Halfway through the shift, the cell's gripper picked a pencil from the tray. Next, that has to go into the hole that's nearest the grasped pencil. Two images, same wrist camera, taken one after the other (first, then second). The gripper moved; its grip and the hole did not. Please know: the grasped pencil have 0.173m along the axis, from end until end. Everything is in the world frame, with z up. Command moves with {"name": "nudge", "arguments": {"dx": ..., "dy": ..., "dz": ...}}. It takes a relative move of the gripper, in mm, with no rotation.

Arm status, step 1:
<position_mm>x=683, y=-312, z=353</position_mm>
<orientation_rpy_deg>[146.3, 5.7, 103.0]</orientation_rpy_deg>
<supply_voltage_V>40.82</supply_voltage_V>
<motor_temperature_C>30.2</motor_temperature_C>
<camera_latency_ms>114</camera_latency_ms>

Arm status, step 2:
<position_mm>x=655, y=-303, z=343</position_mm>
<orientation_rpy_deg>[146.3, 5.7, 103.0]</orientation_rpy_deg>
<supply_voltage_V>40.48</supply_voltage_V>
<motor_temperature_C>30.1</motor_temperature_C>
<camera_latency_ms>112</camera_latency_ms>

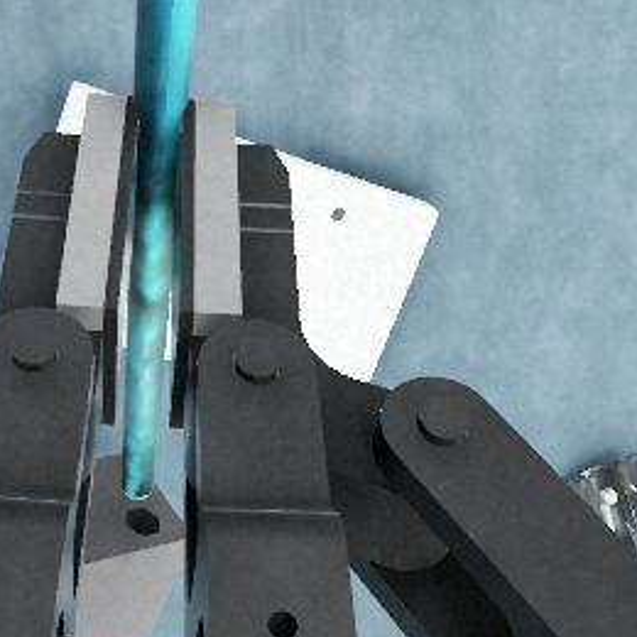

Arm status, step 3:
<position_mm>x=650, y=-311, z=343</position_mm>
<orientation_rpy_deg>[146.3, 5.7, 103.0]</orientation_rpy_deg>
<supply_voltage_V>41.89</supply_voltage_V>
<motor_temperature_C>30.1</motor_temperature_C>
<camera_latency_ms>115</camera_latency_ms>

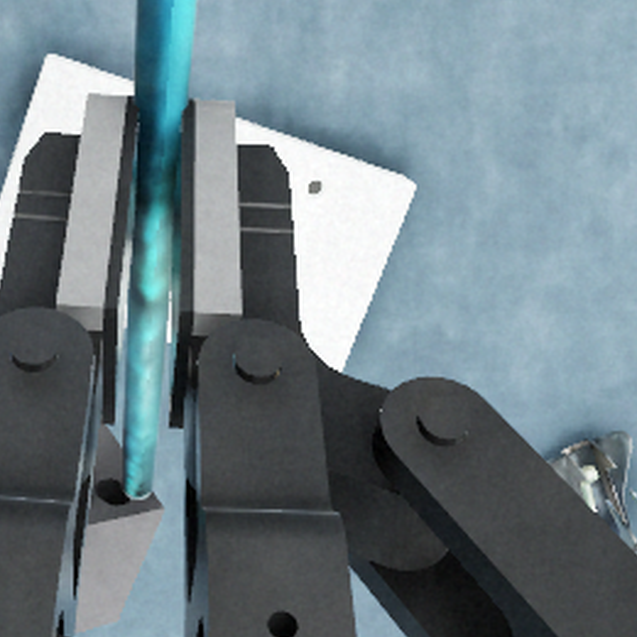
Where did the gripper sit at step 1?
x=683, y=-312, z=353
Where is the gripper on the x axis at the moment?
650
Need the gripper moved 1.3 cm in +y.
{"name": "nudge", "arguments": {"dx": 0, "dy": 13, "dz": 0}}
